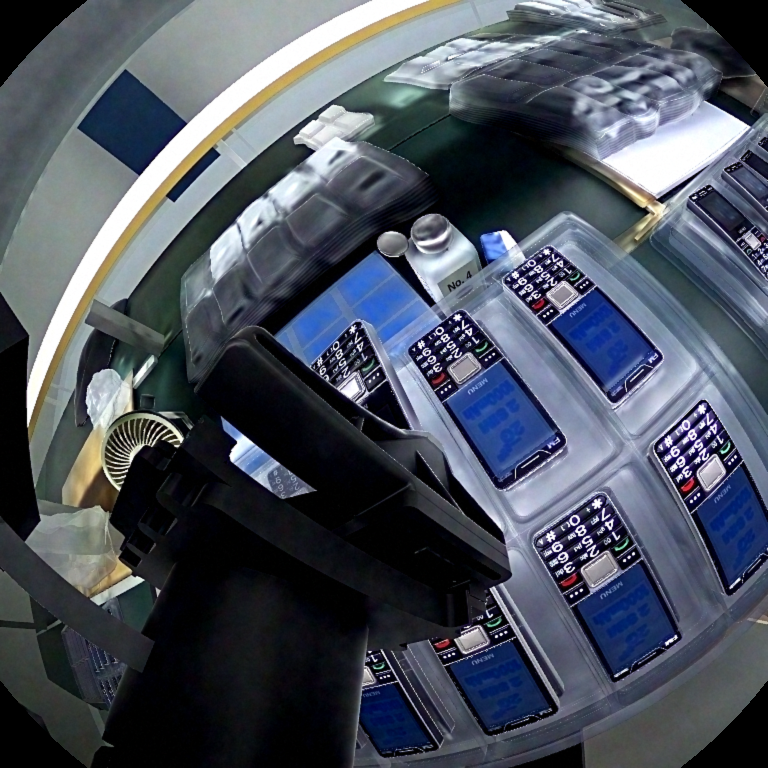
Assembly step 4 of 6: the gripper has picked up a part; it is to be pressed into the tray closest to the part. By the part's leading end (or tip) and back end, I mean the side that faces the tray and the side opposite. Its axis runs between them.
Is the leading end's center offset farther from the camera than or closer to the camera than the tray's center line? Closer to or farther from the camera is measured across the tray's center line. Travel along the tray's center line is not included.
Farther
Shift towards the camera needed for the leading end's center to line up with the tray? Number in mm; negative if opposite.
6
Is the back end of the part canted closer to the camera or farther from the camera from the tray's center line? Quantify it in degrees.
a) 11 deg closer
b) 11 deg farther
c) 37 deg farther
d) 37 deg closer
b
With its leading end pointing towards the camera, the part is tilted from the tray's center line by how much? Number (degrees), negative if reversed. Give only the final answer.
11
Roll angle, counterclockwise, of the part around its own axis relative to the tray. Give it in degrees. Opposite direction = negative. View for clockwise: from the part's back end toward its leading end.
-4
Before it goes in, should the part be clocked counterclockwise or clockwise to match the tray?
counterclockwise
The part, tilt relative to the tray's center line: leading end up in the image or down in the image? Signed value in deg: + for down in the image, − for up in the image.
-6
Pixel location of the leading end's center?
[377, 423]
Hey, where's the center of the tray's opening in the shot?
[396, 468]
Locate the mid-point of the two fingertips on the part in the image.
[393, 464]
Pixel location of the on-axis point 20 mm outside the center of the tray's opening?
[383, 465]
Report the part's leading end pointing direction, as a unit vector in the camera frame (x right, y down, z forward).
[0.62, 0.24, 0.75]
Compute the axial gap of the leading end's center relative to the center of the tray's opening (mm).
31 mm
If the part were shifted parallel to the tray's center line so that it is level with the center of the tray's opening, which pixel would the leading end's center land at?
[399, 433]
